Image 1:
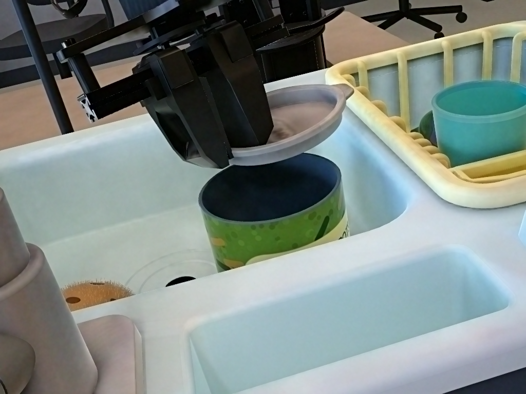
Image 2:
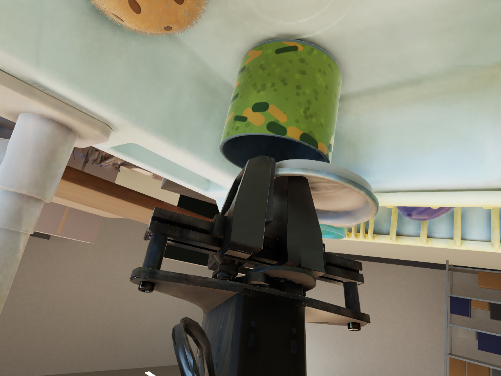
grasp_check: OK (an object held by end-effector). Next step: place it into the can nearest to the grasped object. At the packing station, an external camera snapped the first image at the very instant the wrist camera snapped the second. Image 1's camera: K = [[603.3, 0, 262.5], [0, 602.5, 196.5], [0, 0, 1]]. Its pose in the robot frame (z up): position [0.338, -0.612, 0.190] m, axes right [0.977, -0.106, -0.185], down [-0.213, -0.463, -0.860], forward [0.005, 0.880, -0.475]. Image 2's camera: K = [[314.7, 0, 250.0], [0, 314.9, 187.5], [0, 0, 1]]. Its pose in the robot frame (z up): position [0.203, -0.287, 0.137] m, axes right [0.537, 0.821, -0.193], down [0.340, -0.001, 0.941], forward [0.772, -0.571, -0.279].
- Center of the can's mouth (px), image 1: (268, 184)
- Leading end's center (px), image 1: (280, 133)
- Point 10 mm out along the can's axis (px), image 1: (264, 163)
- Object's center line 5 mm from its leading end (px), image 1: (276, 123)
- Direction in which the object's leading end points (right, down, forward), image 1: [0.30, 0.83, 0.48]
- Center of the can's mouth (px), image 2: (273, 160)
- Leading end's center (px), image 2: (316, 187)
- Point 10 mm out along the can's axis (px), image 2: (270, 176)
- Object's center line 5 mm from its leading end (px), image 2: (314, 195)
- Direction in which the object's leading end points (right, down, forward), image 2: [0.26, -0.89, 0.37]
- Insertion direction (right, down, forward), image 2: [0.19, -0.94, 0.28]
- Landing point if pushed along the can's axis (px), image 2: (319, 165)
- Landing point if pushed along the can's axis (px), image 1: (284, 157)

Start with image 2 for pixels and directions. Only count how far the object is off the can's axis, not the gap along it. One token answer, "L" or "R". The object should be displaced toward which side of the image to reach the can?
L

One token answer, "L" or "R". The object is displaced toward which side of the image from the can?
R

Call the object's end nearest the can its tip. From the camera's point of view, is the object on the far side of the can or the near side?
The near side

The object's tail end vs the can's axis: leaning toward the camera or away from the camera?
Toward

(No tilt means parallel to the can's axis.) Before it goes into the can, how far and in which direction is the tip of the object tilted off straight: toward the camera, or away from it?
6° away from the camera

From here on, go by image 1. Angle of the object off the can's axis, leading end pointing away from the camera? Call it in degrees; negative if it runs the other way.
1
